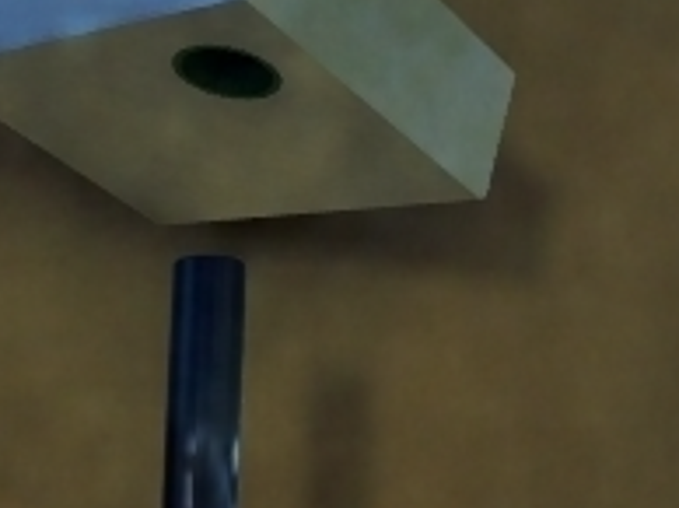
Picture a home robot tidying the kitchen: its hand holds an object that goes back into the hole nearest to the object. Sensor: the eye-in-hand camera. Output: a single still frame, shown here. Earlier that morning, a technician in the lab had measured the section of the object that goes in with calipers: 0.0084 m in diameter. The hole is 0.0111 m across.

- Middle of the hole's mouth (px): [226, 73]
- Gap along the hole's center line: 23 mm
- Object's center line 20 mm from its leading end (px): [202, 436]
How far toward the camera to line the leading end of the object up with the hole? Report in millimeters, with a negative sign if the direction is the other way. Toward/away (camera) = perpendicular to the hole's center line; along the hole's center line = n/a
0
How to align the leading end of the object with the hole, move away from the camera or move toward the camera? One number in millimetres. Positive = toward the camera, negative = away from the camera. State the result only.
0
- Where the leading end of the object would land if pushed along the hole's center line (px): [259, 78]
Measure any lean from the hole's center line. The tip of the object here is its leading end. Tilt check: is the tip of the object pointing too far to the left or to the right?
left
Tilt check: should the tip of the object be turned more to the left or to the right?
right
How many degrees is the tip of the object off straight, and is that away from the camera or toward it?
5°, toward the camera
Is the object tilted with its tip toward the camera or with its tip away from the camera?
It's tilted 5° with its tip toward the camera.
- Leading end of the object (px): [209, 262]
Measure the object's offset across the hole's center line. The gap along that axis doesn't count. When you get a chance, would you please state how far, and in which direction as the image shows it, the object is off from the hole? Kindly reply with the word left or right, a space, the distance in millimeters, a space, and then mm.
right 4 mm
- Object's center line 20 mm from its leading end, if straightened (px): [165, 427]
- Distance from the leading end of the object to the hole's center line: 4 mm
